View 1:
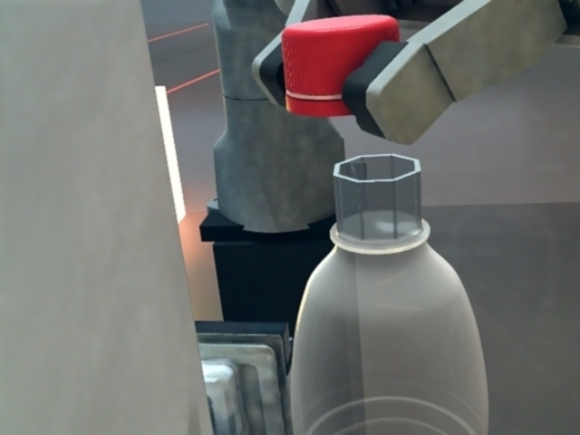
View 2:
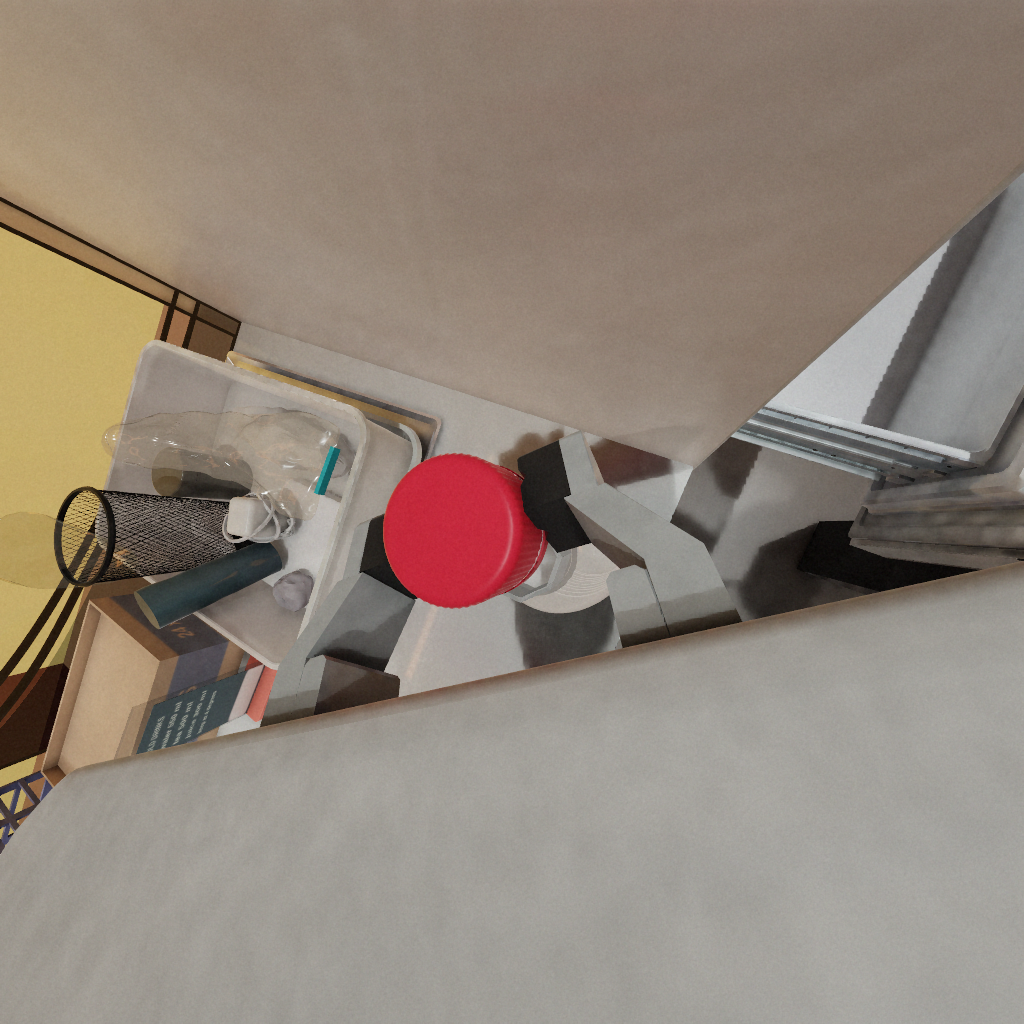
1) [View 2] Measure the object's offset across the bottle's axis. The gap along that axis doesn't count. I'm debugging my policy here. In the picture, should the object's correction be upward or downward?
Downward

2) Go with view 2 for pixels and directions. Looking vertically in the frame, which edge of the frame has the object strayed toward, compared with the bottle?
The top edge

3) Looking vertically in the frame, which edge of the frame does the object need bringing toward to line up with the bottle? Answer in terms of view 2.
The bottom edge
